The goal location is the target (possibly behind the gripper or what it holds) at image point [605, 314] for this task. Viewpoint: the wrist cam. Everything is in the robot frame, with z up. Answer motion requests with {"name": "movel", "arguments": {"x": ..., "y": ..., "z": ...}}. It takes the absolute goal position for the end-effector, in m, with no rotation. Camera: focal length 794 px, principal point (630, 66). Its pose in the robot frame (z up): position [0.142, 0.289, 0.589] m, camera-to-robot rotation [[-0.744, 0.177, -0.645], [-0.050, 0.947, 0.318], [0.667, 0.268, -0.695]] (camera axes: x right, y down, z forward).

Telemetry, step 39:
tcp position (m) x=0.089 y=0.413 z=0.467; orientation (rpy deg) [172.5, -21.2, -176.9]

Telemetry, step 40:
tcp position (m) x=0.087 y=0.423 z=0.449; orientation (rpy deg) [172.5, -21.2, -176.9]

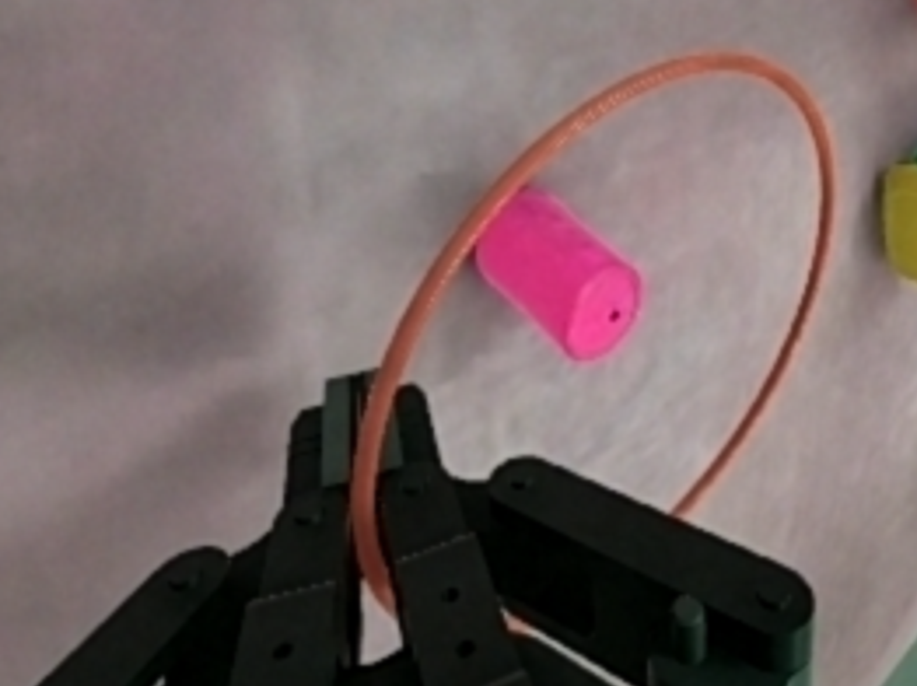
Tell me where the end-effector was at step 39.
x=0.089 y=0.413 z=0.467

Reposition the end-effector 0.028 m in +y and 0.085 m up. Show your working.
Now at x=0.087 y=0.423 z=0.449
Move by x=0.000 y=0.028 z=0.085
x: 0.087 + 0.000 = 0.087
y: 0.423 + 0.028 = 0.451
z: 0.449 + 0.085 = 0.534
=> {"name": "movel", "arguments": {"x": 0.087, "y": 0.451, "z": 0.534}}
